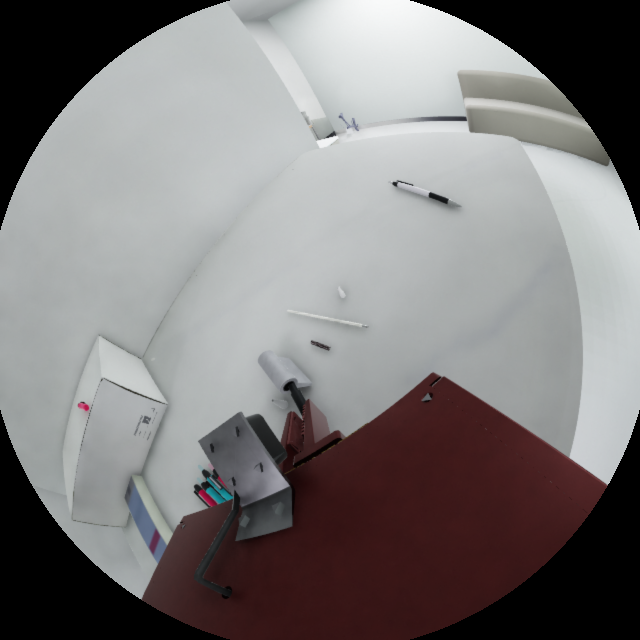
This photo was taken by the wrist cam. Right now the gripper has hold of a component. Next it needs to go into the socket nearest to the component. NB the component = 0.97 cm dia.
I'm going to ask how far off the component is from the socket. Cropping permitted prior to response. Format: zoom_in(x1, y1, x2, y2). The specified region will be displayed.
zoom_in(240, 330, 340, 430)
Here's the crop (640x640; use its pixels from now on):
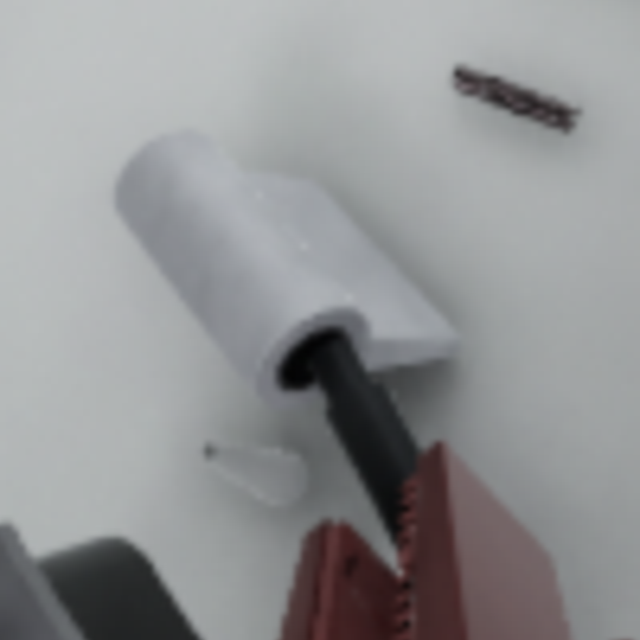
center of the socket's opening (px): (313, 359)
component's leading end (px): (331, 356)
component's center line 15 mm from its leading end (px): (376, 439)
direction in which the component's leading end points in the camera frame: [-0.47, -0.57, 0.67]
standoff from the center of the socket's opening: 1.3 mm
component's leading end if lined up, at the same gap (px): (318, 366)
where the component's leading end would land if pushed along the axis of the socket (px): (326, 350)
